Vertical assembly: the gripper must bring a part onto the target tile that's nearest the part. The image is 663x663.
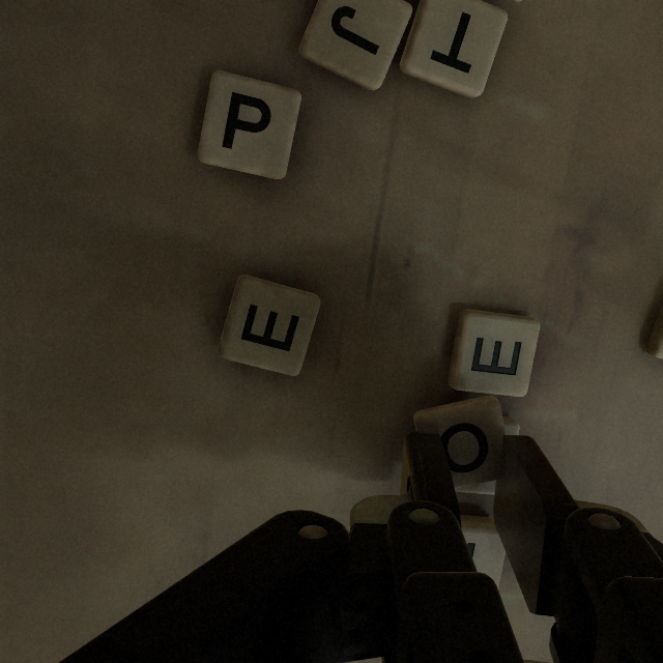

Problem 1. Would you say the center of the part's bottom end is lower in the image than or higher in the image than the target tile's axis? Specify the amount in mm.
Higher, 6.8 mm

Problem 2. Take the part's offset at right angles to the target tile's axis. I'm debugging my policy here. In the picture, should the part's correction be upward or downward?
Downward

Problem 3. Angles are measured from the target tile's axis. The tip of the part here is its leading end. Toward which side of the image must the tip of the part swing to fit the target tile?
Left

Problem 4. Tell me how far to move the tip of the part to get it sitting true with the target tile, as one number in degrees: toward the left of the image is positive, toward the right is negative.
7.0°

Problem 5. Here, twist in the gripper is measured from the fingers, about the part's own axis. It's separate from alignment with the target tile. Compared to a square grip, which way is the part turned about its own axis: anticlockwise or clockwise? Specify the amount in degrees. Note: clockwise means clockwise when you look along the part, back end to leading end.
Anticlockwise, 14.4°

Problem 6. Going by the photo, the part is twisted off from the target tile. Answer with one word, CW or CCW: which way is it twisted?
CCW

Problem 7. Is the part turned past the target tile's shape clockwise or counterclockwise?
counterclockwise

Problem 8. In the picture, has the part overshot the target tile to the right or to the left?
It has overshot to the left.

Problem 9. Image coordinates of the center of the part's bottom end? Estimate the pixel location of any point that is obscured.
[460, 440]

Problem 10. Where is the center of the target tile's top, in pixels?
[478, 456]

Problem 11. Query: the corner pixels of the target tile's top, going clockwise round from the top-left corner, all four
[446, 414], [522, 422], [508, 497], [433, 491]

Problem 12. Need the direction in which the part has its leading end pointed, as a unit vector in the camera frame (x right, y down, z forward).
[-0.04, -0.25, 0.97]

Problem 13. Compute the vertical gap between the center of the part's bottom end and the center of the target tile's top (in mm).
7.1 mm

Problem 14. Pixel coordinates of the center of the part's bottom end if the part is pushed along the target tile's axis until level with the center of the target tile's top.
[450, 430]
